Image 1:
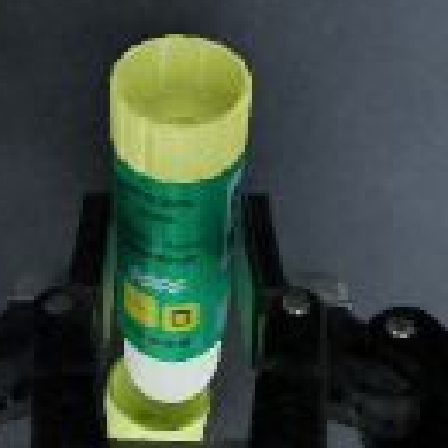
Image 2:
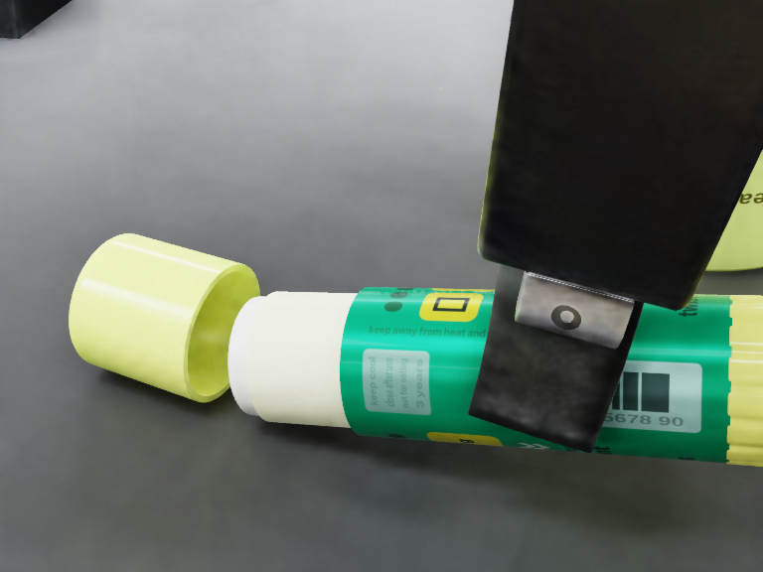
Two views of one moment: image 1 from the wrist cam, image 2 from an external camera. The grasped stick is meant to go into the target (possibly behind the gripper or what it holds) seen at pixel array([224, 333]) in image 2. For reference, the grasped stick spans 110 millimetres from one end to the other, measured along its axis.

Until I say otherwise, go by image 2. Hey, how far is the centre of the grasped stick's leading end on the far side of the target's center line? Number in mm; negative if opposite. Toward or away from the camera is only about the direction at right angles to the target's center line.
-0.6
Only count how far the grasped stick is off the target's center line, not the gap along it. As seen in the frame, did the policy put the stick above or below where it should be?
Below
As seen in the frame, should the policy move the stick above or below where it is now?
Above
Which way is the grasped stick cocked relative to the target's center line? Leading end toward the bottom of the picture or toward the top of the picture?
down
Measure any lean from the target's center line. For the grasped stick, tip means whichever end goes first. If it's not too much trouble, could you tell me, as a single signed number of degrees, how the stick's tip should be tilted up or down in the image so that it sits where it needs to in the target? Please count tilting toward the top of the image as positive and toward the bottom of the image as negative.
+13°
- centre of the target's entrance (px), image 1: x=159, y=386
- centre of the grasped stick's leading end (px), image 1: x=170, y=362
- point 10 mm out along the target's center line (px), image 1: x=164, y=362
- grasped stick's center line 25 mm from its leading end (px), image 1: x=172, y=312
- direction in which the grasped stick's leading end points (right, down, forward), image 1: [-0.02, 0.79, 0.61]
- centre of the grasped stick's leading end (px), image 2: x=254, y=355
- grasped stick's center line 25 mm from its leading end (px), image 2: x=366, y=360
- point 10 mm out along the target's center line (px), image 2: x=265, y=346
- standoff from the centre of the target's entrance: 8.5 mm
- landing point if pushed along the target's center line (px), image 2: x=219, y=344
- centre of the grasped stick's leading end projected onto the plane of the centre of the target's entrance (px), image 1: x=166, y=383
